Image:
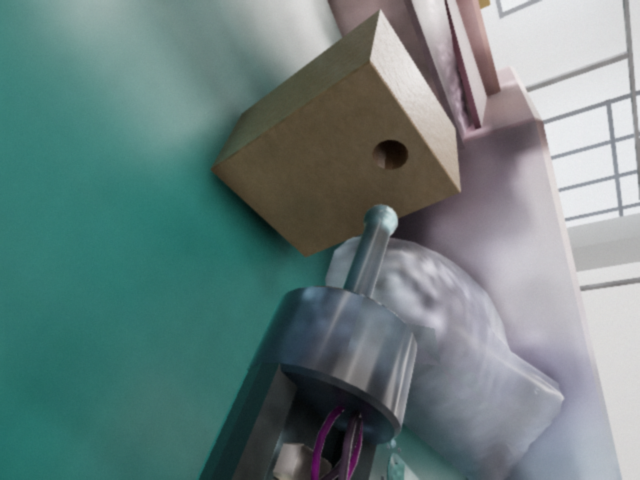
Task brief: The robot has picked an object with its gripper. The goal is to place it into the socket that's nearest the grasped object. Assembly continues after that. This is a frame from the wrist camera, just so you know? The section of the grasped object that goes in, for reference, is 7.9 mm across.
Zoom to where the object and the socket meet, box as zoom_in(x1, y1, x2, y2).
zoom_in(280, 90, 520, 330)
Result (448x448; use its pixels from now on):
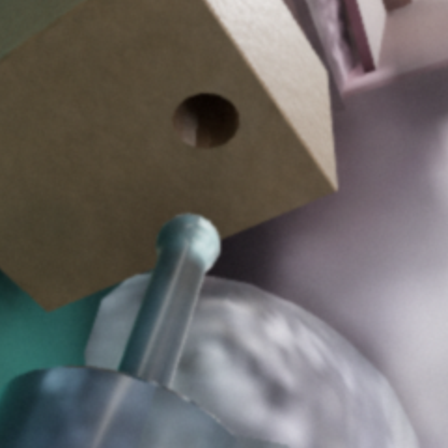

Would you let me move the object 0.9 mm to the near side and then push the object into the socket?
Not yet. Tilt the object's tail end 9 deg right, pivoting on its leading end. Then make that move, and push it straight in.

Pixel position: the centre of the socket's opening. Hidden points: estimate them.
(205, 121)

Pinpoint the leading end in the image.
(194, 224)

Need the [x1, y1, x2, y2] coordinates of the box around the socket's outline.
[172, 93, 239, 148]

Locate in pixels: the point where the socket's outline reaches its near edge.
(208, 92)

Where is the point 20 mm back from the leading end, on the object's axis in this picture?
(153, 347)

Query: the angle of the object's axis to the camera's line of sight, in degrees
45 deg

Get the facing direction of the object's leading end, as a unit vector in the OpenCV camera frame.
[0.32, -0.72, 0.62]

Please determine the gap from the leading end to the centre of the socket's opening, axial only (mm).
20.9 mm

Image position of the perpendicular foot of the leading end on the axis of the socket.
(196, 219)

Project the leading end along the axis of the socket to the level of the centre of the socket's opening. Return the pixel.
(204, 126)

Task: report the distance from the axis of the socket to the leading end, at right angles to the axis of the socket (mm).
0.9 mm
